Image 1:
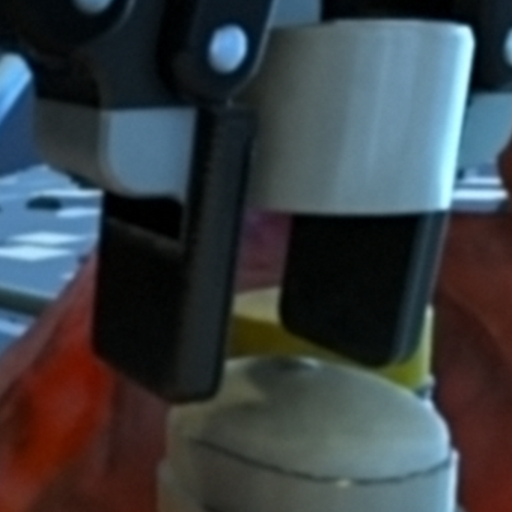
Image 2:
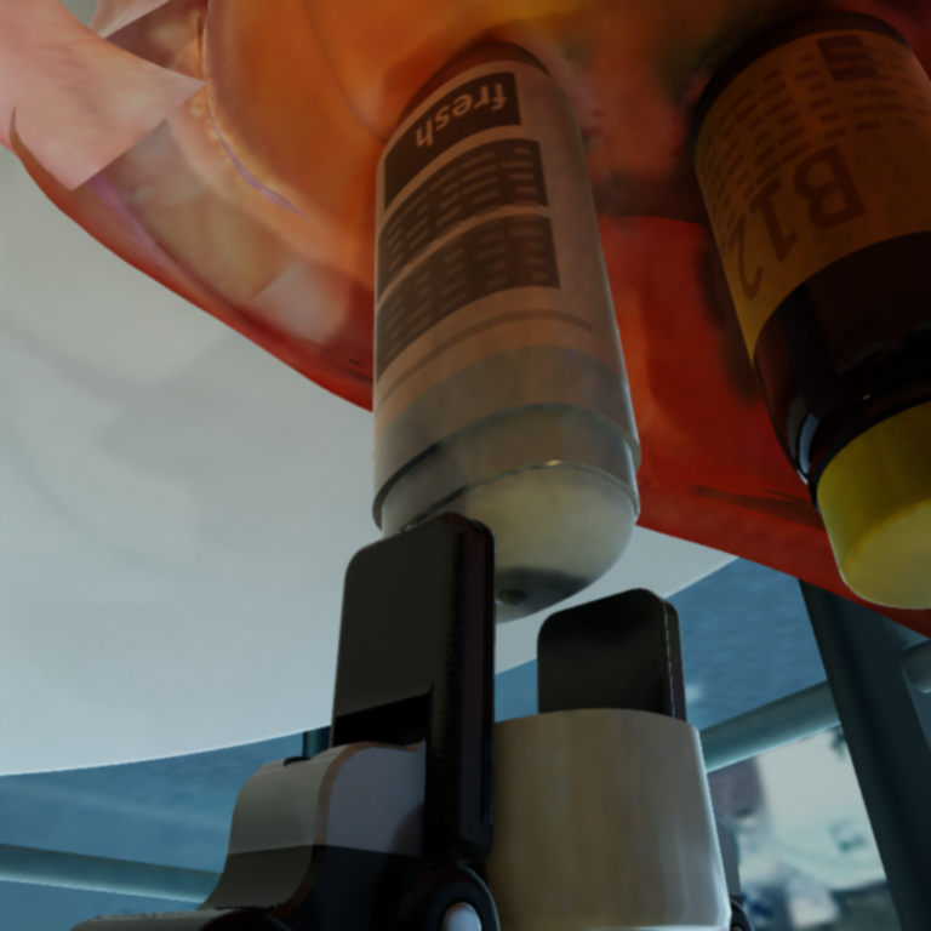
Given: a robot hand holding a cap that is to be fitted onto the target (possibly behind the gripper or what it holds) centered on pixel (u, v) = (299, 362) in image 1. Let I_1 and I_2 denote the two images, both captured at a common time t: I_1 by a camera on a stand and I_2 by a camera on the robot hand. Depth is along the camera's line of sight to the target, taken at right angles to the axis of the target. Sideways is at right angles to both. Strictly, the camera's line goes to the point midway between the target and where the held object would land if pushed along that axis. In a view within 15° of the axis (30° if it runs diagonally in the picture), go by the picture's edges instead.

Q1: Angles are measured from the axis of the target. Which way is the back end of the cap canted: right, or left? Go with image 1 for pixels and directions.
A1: It's canted right.
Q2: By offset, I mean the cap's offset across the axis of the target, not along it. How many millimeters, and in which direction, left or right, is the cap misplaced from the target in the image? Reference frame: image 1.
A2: 4 mm, left
